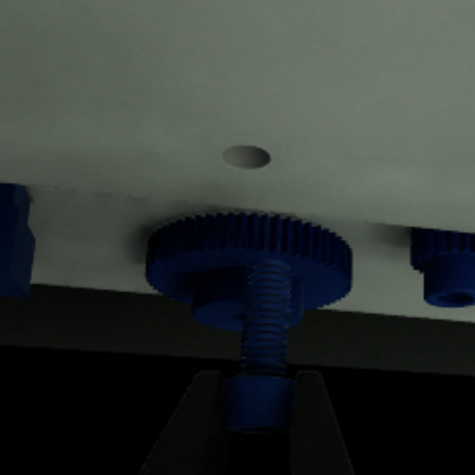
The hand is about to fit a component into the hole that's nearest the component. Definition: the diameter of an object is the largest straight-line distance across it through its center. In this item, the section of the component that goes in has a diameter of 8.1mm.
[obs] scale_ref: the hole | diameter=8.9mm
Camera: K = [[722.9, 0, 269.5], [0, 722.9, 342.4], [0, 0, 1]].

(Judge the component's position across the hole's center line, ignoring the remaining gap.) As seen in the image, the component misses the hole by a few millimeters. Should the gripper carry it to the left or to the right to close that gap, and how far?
To the left, 5 mm
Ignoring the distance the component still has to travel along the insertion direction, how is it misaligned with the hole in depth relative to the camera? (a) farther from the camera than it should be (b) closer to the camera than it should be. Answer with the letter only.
b
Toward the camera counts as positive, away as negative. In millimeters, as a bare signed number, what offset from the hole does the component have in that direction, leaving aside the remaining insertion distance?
4
